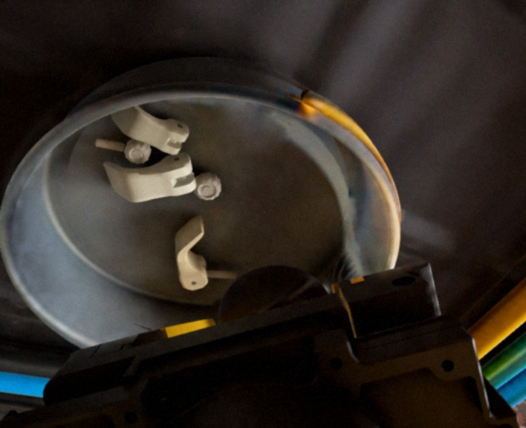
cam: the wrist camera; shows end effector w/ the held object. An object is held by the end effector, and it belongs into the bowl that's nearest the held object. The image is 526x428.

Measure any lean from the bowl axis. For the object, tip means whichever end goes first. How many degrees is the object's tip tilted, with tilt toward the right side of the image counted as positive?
4°

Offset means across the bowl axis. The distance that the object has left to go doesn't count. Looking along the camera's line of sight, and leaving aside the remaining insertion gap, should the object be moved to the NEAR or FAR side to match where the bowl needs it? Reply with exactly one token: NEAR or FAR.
NEAR

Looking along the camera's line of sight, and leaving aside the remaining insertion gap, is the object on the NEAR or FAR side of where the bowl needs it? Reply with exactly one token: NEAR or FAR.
FAR

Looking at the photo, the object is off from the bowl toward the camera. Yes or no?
No

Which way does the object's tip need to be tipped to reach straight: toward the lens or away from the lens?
Toward the lens, by 20°.

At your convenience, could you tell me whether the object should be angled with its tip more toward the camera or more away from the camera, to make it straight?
Toward

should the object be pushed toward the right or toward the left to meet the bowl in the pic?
toward the left

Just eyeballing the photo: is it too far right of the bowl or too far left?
It's too far right.
